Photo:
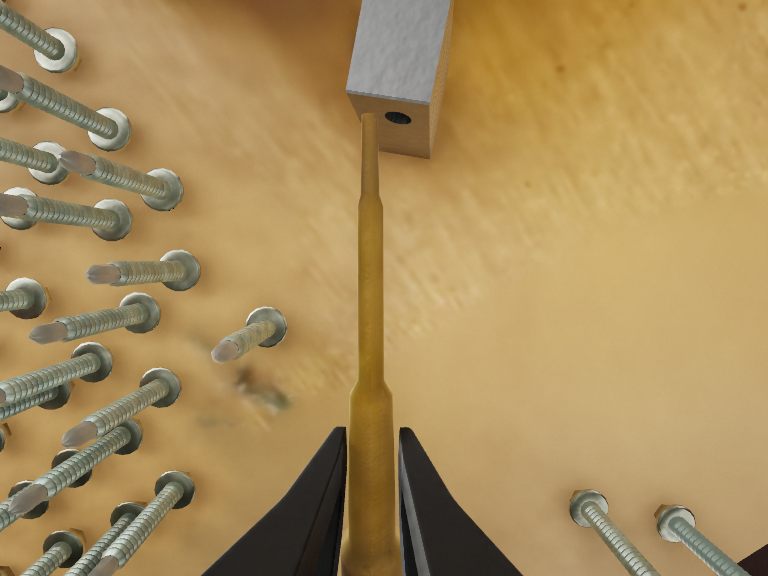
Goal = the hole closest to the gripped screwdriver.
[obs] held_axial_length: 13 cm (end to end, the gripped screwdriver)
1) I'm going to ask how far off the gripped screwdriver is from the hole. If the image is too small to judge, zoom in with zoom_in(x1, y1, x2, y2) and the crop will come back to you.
zoom_in(190, 0, 510, 320)
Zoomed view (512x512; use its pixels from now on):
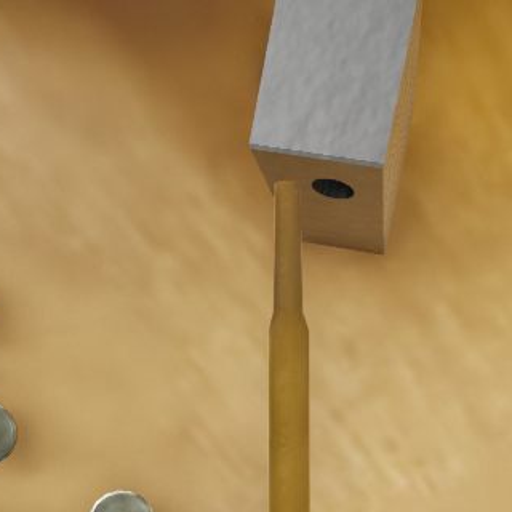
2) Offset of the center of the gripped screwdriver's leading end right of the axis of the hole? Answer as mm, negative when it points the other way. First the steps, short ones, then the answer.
Leading end at [287, 184], hole at [332, 189]
Gap along the axis ≈ 5.5 mm
Pushed straight in, it lands at [295, 143]
Its miss has a component of 45.5 px left
Scale that way ≈ 6.82 px/mm
Offset = 45.5 / 6.82 = 6.7 mm
Answer: -6.7
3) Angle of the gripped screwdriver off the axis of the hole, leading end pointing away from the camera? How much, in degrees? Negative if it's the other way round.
-5
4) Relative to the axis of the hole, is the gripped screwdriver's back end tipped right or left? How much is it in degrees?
right, 12°
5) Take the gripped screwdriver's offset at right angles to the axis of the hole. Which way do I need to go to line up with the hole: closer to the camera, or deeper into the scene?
Deeper into the scene.
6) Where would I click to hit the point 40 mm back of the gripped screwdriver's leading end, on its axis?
[289, 471]
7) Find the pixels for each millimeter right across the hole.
6.3
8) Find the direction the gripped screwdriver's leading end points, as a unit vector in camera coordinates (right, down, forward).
[0.00, -0.98, -0.18]
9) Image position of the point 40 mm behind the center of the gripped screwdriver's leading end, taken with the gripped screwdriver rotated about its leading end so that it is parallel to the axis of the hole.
[232, 470]
